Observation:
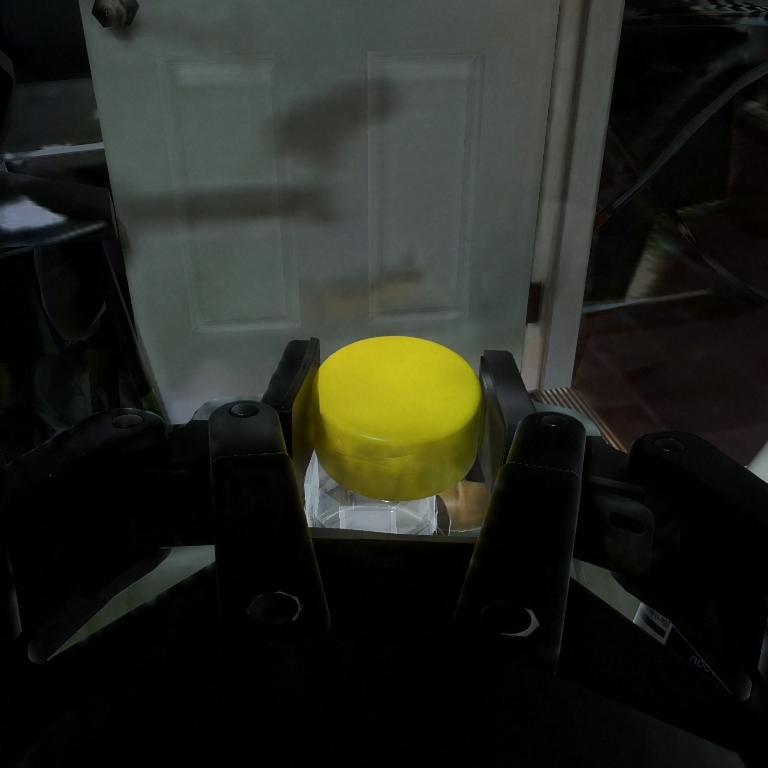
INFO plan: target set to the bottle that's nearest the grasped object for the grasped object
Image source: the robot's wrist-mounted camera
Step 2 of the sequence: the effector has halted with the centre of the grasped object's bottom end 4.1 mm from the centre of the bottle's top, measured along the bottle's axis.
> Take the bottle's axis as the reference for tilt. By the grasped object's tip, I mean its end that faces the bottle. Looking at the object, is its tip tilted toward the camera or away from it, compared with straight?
away
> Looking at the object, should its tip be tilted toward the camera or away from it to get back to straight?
toward
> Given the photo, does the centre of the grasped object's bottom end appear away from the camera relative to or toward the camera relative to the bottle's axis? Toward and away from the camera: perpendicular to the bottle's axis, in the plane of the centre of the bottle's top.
away
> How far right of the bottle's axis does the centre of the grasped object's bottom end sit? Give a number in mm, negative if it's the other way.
5.2
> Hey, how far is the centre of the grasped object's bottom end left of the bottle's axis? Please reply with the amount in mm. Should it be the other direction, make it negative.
-5.2
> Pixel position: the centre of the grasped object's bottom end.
(395, 442)
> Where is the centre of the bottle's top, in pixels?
(370, 467)
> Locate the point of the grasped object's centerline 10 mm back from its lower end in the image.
(396, 406)
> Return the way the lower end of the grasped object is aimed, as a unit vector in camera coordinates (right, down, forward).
[-0.01, 0.78, 0.63]
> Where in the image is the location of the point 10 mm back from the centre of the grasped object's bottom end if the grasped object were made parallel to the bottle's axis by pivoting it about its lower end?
(396, 403)
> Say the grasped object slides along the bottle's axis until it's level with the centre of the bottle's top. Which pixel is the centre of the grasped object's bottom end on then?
(395, 457)
